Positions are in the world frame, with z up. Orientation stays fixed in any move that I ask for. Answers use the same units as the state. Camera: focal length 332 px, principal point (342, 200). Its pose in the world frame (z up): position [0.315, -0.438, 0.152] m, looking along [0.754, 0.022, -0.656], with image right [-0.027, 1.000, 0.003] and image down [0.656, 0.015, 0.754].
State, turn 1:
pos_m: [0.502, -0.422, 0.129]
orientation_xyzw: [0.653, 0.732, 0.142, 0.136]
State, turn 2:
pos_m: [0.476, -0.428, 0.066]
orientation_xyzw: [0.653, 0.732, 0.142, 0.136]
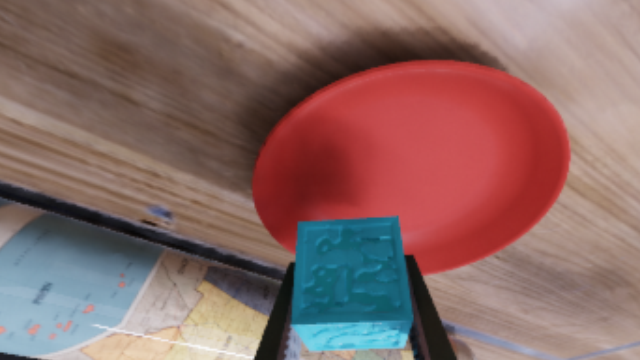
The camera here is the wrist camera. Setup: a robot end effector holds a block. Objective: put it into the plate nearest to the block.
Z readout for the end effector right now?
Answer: 0.066
